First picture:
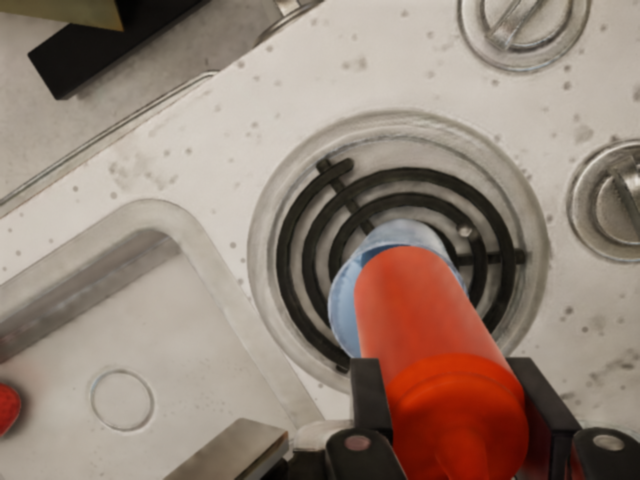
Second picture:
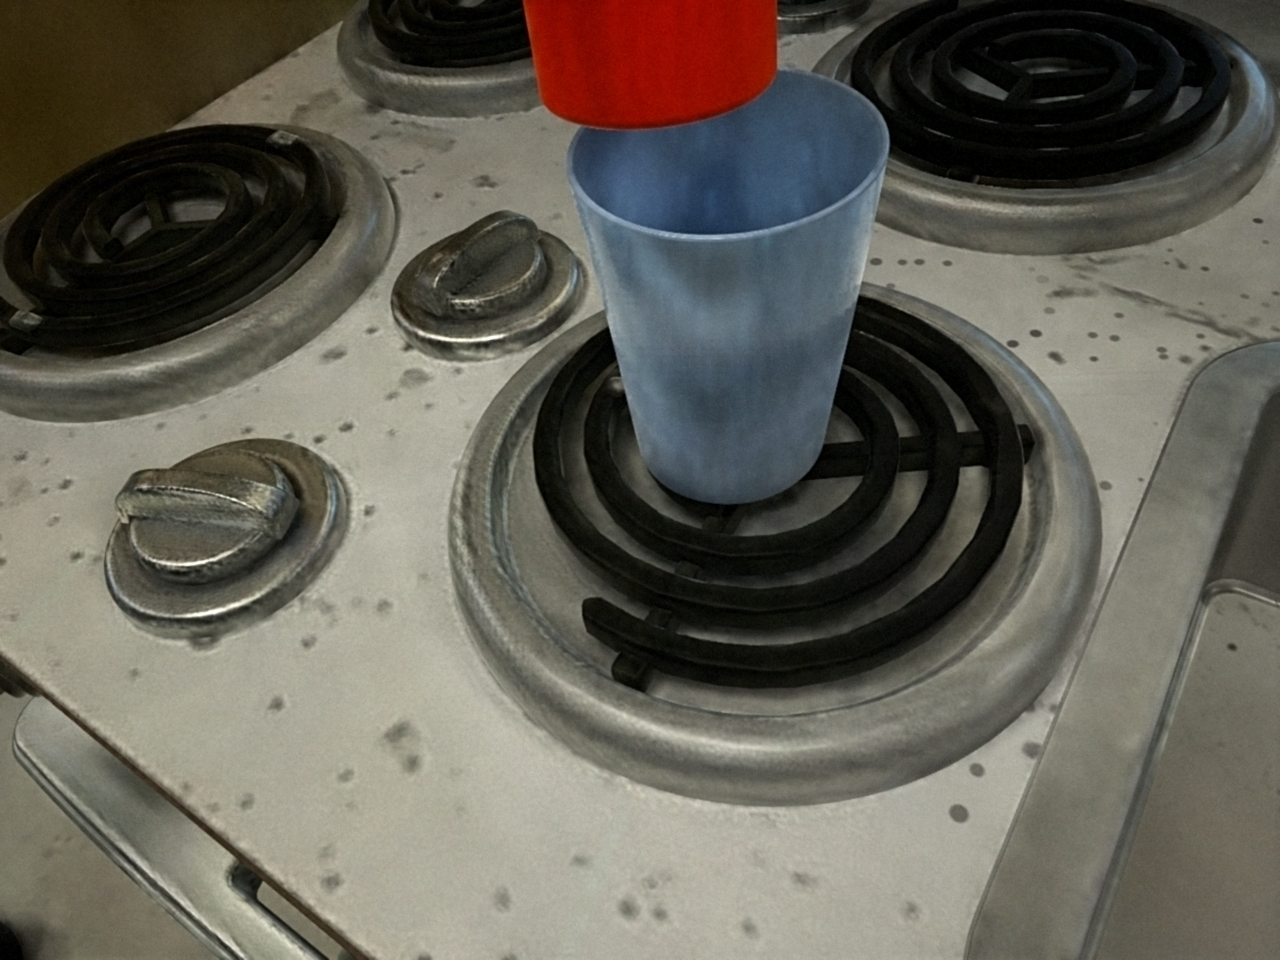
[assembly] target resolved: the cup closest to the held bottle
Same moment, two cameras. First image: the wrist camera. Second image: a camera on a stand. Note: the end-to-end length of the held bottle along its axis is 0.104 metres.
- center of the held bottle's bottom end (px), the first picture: (404, 293)
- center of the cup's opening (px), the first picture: (397, 310)
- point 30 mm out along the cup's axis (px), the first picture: (395, 340)
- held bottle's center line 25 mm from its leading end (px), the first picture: (415, 323)
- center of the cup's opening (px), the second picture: (725, 143)
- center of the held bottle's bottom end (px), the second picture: (658, 88)
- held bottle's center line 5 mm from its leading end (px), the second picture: (654, 51)
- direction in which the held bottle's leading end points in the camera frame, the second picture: [0.11, 0.75, 0.66]
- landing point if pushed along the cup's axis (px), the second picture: (665, 156)
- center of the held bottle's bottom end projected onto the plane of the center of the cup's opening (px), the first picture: (404, 285)
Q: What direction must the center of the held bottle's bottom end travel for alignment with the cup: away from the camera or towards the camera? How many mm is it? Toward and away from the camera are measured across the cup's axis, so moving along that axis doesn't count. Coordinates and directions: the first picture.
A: 9.0 mm away
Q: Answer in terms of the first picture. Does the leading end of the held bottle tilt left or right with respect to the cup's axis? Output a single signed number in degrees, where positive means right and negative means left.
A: -7.8
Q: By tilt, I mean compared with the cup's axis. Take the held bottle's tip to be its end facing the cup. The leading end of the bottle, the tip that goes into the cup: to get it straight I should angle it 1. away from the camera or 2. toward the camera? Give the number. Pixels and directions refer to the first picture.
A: 1
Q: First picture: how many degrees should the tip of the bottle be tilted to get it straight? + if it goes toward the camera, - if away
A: -4.0°
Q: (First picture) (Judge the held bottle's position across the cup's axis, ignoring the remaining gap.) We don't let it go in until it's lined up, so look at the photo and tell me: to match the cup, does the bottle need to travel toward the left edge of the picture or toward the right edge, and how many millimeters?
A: Toward the left edge, 2.0 mm
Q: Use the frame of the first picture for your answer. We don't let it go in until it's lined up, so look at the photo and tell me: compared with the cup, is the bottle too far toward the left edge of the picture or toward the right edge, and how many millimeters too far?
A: Toward the right edge, 2.0 mm
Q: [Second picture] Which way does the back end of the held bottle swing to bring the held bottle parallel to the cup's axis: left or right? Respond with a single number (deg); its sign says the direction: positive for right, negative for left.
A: -0.6
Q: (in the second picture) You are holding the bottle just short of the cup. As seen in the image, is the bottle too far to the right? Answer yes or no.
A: No
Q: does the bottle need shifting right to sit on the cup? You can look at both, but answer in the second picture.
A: yes
